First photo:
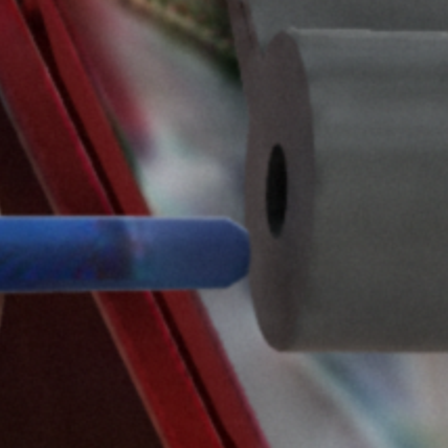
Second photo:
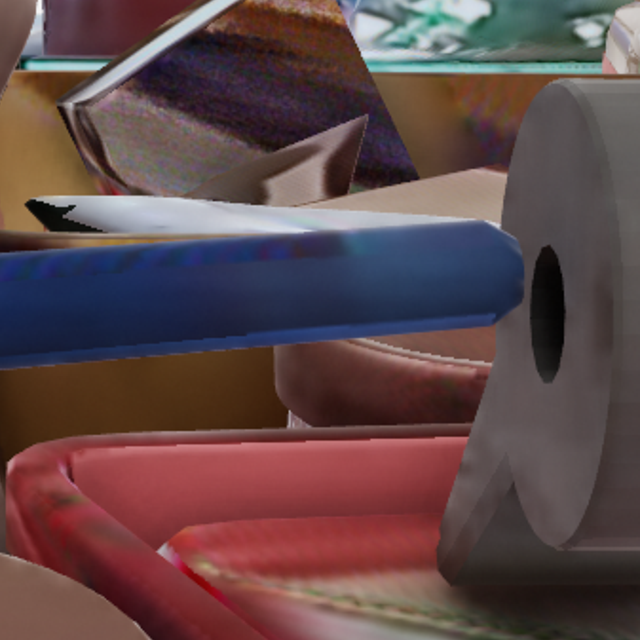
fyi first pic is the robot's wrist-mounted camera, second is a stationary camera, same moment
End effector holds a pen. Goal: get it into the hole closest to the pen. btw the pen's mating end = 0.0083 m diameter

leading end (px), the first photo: (247, 252)
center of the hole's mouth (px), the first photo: (276, 191)
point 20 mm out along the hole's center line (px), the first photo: (102, 188)
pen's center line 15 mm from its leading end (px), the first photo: (111, 253)
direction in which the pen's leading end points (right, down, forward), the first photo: [1.00, -0.01, 0.04]
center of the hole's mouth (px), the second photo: (546, 314)
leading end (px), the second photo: (516, 270)
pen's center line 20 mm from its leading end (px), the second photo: (246, 292)
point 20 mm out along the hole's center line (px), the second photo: (293, 314)
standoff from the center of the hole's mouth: 4 mm
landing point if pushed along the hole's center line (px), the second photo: (575, 271)
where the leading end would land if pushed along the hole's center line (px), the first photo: (286, 253)
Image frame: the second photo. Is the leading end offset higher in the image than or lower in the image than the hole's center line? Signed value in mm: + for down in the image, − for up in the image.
-3
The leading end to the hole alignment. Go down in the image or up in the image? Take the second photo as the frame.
down
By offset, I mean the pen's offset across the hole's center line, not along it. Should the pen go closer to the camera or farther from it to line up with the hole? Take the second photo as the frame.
Farther
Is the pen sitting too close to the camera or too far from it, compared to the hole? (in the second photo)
Too close
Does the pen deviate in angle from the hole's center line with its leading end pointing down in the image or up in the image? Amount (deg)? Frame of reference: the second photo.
up, 5 degrees
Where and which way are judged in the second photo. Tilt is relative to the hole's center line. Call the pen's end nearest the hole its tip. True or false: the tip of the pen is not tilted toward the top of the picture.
False
